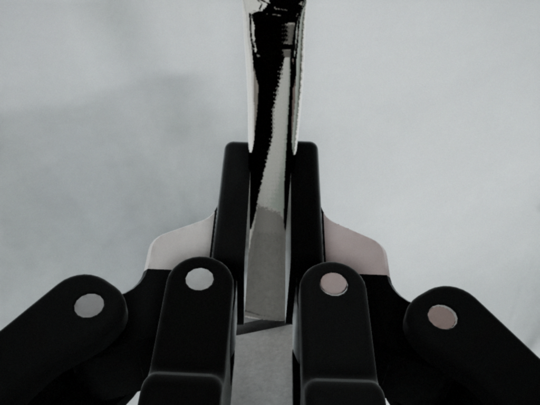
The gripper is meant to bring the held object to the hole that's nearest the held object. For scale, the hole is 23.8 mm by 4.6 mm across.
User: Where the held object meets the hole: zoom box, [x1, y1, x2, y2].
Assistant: [170, 70, 490, 390]
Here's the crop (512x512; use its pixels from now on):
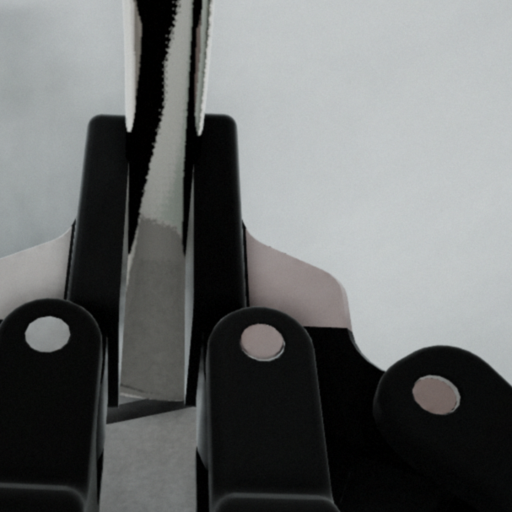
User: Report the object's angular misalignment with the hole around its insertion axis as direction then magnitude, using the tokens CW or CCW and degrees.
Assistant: CW 17
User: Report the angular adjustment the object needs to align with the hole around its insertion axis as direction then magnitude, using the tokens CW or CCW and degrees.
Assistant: CCW 17
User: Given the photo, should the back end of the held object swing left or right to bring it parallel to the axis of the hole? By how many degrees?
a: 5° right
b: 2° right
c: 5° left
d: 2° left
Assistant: c
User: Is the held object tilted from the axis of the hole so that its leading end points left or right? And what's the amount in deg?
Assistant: left, 5°
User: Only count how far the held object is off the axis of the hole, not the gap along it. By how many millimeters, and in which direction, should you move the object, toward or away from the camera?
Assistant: 0.8 mm toward the camera
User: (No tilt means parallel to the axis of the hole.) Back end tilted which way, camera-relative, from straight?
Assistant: Toward the camera.
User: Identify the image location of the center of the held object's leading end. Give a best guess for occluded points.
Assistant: (141, 394)
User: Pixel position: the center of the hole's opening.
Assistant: (154, 405)
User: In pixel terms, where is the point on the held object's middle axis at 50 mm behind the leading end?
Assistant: (146, 247)
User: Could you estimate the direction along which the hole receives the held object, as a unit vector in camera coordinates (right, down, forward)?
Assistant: [0.11, 0.82, 0.57]
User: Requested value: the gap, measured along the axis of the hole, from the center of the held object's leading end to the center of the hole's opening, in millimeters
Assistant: 2.7 mm
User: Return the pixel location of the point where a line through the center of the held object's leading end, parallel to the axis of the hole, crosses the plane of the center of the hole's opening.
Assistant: (143, 404)
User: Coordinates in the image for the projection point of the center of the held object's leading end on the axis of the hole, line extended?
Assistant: (153, 396)
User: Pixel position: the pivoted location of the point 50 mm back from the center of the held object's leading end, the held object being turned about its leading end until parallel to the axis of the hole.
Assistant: (104, 179)
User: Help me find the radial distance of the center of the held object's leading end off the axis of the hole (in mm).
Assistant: 2.3 mm
